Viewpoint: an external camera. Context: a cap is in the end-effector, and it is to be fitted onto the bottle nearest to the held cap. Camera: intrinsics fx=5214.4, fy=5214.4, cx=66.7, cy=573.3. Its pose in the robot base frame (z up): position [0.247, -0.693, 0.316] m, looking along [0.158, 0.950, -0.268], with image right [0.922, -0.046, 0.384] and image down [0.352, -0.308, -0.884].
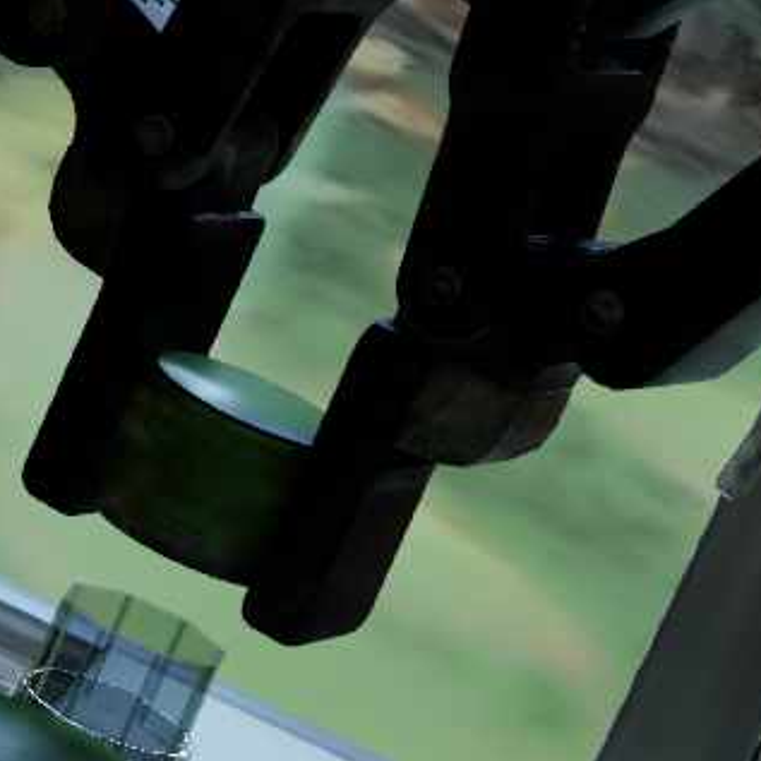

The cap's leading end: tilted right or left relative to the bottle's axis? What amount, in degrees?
Left, 1°
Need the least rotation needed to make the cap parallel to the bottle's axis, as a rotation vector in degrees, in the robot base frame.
[0, -1, 0]
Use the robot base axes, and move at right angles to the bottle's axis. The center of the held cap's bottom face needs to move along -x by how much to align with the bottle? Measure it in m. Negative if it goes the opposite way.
0.001
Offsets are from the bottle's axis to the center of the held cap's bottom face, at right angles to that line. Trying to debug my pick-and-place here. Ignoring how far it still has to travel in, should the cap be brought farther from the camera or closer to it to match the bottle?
Closer
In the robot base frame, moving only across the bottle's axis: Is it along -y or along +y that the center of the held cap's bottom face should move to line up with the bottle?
-y
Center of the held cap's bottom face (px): (191, 537)
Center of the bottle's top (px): (144, 624)
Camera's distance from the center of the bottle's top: 59.4 cm
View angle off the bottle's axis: 74°
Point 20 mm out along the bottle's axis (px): (213, 468)
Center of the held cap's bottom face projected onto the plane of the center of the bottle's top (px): (153, 623)
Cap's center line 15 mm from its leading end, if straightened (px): (242, 420)
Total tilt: 1°
